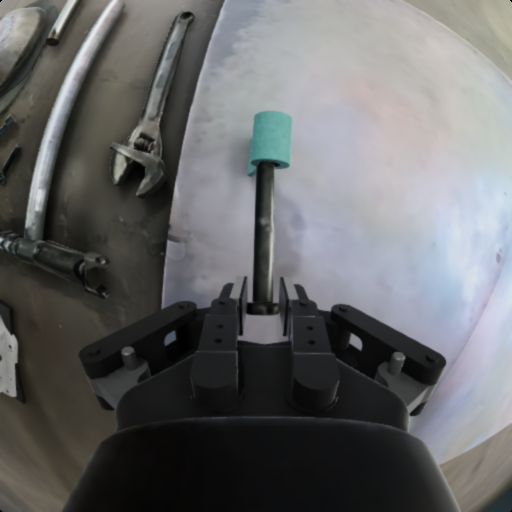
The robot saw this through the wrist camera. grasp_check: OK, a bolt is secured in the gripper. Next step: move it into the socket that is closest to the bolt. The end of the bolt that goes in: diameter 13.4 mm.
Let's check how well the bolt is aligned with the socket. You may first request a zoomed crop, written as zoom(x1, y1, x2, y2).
zoom(200, 130, 310, 240)
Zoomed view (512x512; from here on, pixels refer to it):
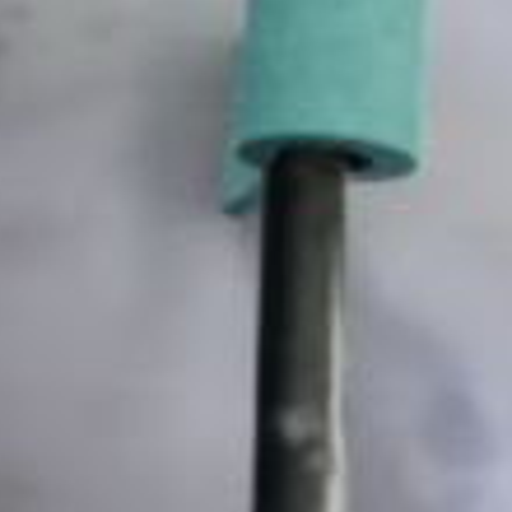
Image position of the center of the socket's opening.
[326, 160]
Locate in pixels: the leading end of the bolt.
[304, 164]
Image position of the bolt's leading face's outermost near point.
[304, 142]
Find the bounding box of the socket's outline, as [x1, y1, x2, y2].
[280, 148, 373, 172]
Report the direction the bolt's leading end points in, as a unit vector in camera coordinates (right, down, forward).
[0.02, -0.99, 0.16]
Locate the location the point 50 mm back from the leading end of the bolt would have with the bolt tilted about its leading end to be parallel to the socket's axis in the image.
[280, 476]
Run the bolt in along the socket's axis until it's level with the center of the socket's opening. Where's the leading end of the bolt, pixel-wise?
[304, 153]
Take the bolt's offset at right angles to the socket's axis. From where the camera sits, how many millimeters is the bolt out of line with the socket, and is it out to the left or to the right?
3.5 mm, to the left
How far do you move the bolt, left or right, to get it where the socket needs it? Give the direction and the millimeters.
3.5 mm right
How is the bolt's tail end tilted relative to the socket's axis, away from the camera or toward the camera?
Toward
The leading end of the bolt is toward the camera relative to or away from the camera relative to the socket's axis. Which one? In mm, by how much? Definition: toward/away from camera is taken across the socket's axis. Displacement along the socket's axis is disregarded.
Can't tell exactly from this view: probably between 13.0 mm toward and 1.0 mm away. I'd look again from closer, or from another side.
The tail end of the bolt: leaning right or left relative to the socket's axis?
Right
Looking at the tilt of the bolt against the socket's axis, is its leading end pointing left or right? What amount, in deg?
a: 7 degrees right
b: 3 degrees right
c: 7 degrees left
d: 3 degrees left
d
